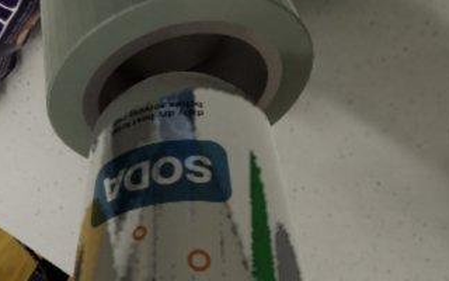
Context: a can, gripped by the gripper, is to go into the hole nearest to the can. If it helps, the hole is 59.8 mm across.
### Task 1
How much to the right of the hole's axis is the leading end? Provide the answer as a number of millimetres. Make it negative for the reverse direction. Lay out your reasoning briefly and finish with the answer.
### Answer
Leading end at x=180, y=122, hole at x=184, y=96
Gap along the axis ≈ 10.0 mm
Pushed straight in, it lands at x=174, y=99
Its miss has a component of 10.6 px to the left
Scale that way ≈ 2.9 px/mm
Offset = 10.6 / 2.9 = 3.7 mm
Answer: -3.7

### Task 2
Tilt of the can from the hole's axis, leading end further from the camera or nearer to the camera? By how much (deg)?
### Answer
Further, 9°

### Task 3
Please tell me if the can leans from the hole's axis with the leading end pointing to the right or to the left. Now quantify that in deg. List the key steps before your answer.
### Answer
Leading end at x=180, y=122
50 mm back along its center line: x=187, y=266
If it were straight, that would be at x=223, y=273
The difference has a component of 31.6 px to the left
At about 3.84 px/mm, that's 31.6 / 3.84 = 8.2 mm
Its back end leans asin(8.2 / 50) = 9° that way, so its leading end points to the right
Answer: Right, 9°

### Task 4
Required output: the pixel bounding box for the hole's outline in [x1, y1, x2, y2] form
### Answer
[98, 33, 267, 147]

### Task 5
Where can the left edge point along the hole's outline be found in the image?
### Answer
x=101, y=120

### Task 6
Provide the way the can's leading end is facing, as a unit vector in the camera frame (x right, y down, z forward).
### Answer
[-0.01, -0.64, 0.77]
